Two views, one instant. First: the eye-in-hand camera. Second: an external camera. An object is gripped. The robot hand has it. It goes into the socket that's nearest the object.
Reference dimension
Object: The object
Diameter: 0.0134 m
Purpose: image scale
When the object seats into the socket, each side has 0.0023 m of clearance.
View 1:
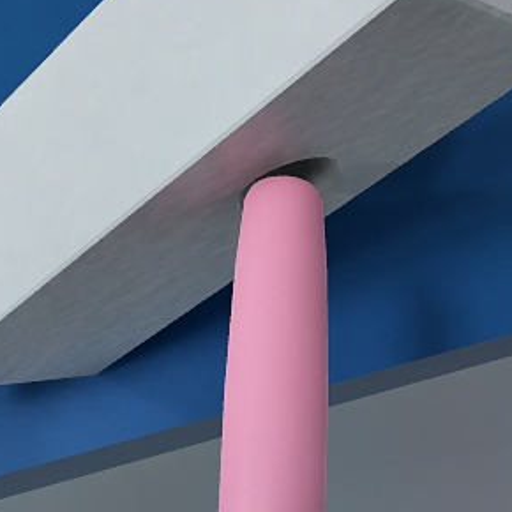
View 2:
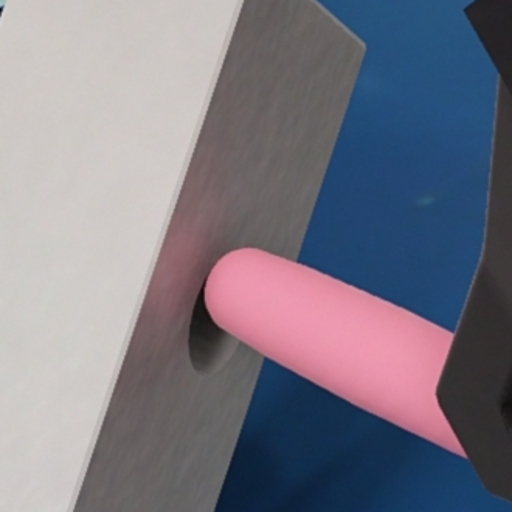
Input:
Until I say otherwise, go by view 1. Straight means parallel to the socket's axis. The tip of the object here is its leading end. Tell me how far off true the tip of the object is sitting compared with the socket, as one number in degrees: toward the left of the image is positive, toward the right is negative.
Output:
-19°
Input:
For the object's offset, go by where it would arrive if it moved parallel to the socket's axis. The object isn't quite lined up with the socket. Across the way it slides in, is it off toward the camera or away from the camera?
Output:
toward
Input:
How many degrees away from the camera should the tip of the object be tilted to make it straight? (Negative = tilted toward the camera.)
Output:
-12°
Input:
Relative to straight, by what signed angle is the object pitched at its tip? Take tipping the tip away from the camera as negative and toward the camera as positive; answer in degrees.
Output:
-12°
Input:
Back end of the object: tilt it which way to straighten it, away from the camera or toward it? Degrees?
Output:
Away from the camera, 12°
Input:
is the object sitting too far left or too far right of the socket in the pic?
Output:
too far left
